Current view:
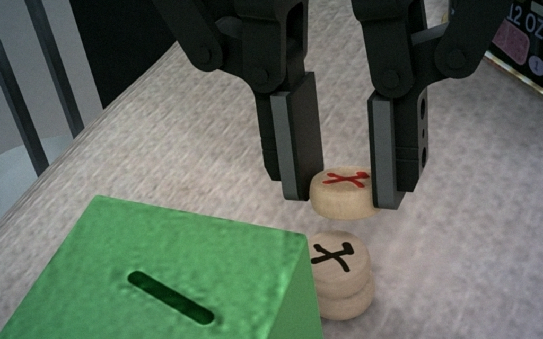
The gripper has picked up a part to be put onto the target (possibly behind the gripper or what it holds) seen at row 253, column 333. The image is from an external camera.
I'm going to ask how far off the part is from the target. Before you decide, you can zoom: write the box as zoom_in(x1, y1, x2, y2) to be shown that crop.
zoom_in(280, 130, 480, 330)
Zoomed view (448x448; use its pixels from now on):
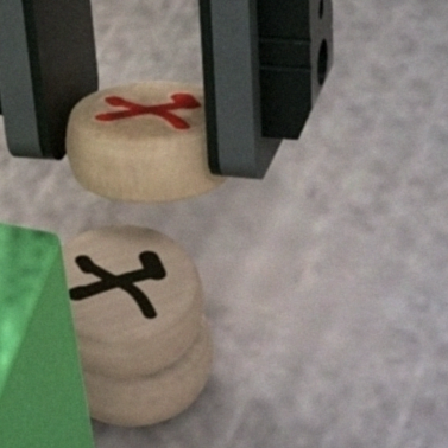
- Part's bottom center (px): (153, 172)
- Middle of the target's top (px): (119, 277)
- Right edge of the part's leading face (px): (235, 168)
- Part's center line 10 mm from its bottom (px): (150, 108)
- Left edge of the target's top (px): (40, 283)
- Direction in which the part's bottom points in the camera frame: [0.08, 0.93, 0.36]
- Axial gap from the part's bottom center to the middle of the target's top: 16.1 mm
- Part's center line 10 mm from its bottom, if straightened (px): (150, 121)
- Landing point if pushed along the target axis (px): (158, 248)

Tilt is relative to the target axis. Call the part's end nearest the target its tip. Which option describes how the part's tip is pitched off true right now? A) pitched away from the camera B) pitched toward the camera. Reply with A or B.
B

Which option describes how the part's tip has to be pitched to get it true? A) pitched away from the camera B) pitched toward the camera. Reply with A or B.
A

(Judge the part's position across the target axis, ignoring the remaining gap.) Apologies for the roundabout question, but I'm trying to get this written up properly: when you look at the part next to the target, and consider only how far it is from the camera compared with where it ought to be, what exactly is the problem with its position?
It's too far from the camera

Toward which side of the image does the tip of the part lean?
Left

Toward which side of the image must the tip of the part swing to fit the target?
Right
